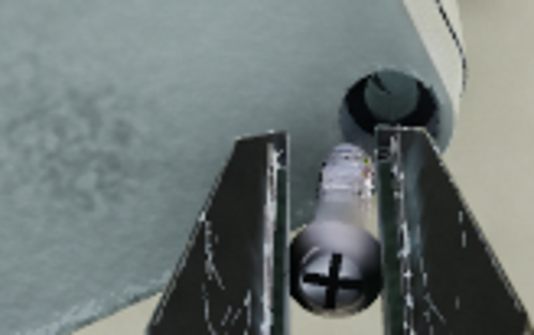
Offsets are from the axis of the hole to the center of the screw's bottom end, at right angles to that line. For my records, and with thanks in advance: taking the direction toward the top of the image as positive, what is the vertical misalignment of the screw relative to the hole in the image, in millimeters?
-3.2 mm

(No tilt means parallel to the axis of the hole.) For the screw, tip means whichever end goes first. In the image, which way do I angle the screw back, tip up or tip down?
Tip down

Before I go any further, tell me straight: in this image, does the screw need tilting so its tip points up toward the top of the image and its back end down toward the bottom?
No

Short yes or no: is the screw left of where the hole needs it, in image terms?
Yes

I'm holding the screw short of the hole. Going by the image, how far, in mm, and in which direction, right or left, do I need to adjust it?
3.2 mm, right

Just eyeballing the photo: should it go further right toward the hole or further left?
It should go further right.
